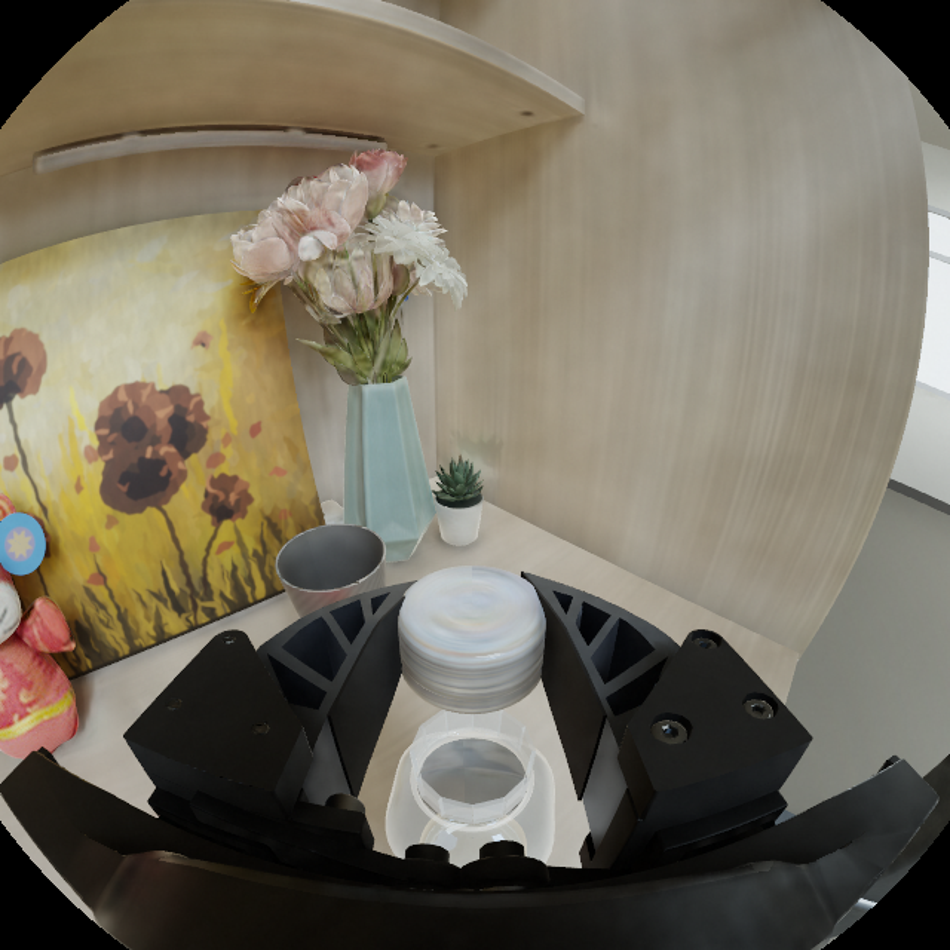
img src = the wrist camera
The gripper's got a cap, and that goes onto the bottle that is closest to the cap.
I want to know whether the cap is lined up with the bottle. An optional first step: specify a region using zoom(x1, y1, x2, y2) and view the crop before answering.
zoom(310, 590, 670, 950)
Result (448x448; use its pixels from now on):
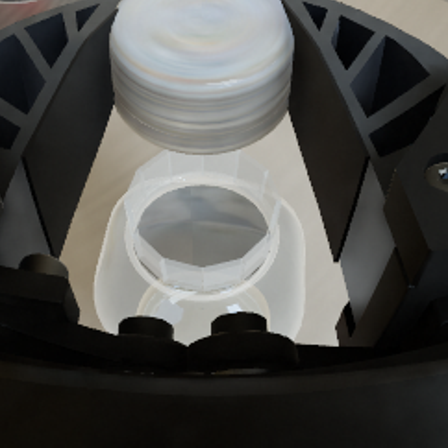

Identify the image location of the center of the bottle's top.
(202, 203)

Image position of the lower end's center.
(202, 86)

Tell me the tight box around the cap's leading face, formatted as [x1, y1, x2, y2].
[112, 30, 292, 156]

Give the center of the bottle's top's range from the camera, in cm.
12.2 cm

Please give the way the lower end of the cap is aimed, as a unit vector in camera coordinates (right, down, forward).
[0.00, 0.94, 0.35]

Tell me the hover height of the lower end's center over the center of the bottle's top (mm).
17

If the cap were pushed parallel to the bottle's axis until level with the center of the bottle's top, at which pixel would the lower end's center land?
(202, 126)

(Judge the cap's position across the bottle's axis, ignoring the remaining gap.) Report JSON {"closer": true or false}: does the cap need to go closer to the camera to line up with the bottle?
{"closer": true}

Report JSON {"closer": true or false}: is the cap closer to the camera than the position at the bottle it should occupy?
{"closer": false}

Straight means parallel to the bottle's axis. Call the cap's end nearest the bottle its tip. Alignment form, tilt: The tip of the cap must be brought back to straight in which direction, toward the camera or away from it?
The tip must be brought back 5° away from the camera.

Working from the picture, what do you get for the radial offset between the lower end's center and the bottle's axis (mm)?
22
